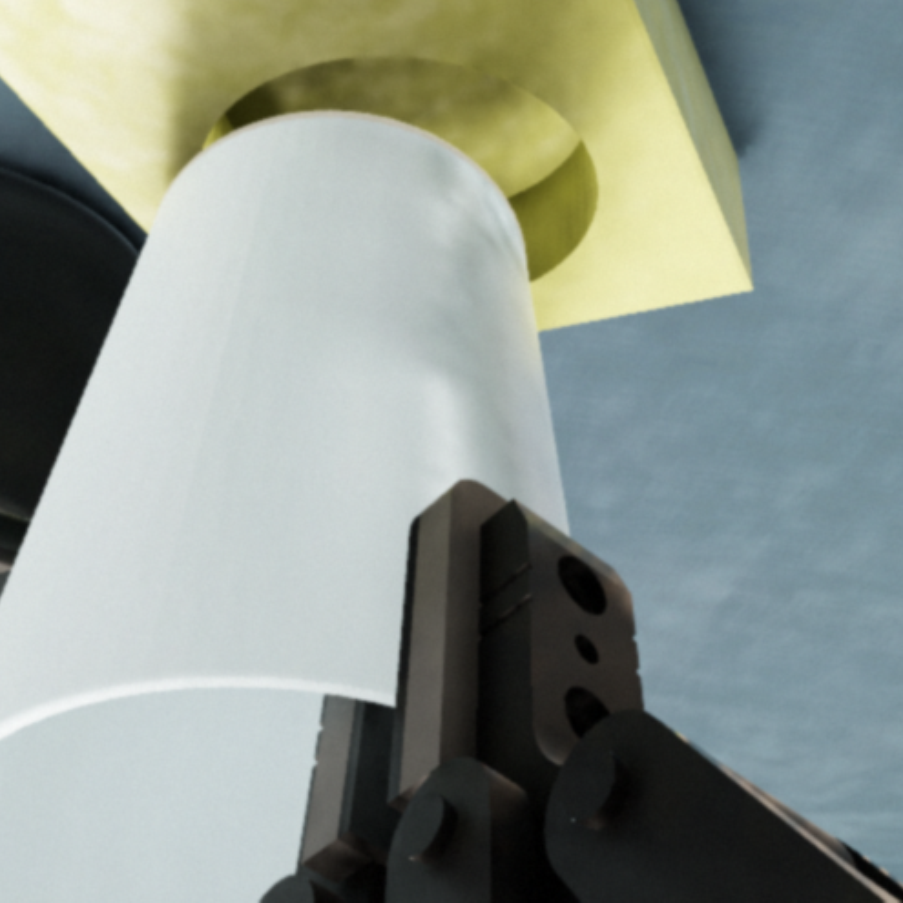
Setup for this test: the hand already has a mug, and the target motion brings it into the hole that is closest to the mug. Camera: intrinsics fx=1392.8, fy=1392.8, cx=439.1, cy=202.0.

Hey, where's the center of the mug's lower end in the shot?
(339, 264)
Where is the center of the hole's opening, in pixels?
(398, 196)
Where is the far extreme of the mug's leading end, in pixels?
(329, 396)
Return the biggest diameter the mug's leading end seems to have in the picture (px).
374
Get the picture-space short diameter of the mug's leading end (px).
286
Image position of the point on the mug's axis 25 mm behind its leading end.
(327, 368)
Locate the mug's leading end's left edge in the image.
(151, 248)
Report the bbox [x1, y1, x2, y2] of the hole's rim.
[199, 56, 598, 308]
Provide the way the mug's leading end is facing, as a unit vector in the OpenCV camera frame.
[0.01, -0.60, 0.80]
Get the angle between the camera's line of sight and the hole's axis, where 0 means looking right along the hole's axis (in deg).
51
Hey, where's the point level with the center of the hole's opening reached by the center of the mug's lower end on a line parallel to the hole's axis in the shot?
(343, 219)
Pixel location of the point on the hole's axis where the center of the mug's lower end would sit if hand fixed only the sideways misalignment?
(395, 241)
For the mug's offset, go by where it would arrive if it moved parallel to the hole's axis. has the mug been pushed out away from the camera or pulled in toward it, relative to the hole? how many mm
pushed out away from the camera, 7.8 mm
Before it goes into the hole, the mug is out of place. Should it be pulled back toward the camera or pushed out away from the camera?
Pulled back
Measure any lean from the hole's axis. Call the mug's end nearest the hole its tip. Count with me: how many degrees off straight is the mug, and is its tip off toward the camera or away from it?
14 degrees, away from the camera.
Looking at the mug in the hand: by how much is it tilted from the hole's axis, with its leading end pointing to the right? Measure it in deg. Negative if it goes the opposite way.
0
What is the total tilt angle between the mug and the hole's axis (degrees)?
14
